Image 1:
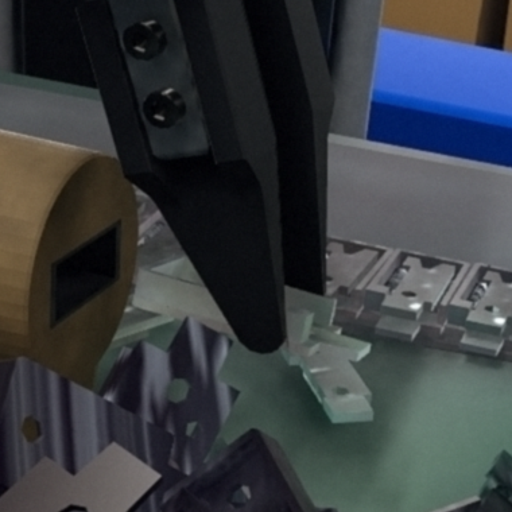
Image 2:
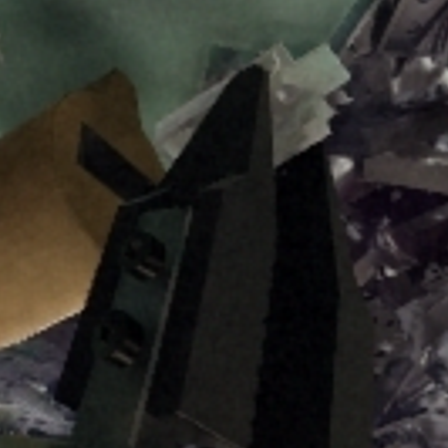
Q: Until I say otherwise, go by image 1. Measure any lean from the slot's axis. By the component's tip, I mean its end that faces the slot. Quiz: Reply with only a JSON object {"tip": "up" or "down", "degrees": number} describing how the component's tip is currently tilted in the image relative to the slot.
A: {"tip": "up", "degrees": 3}

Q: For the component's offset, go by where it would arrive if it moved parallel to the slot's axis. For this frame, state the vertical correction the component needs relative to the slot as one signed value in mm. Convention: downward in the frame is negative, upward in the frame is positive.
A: -1.6 mm

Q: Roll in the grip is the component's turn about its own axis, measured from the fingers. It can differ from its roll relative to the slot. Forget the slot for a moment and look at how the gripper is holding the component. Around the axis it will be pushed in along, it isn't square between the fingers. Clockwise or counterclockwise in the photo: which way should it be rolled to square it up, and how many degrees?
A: counterclockwise, 11 degrees

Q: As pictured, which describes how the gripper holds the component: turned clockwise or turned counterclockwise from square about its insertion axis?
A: It's held turned clockwise from square.

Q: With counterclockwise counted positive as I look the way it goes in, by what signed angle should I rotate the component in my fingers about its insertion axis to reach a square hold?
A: 11°

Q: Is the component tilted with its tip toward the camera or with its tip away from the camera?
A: It's tilted 2° with its tip toward the camera.

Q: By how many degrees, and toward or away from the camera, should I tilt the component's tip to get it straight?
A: 2 degrees, away from the camera.

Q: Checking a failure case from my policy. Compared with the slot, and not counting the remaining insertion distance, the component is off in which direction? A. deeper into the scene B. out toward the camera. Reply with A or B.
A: B

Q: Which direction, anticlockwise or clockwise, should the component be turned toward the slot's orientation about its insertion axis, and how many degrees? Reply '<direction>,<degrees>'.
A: anticlockwise,11
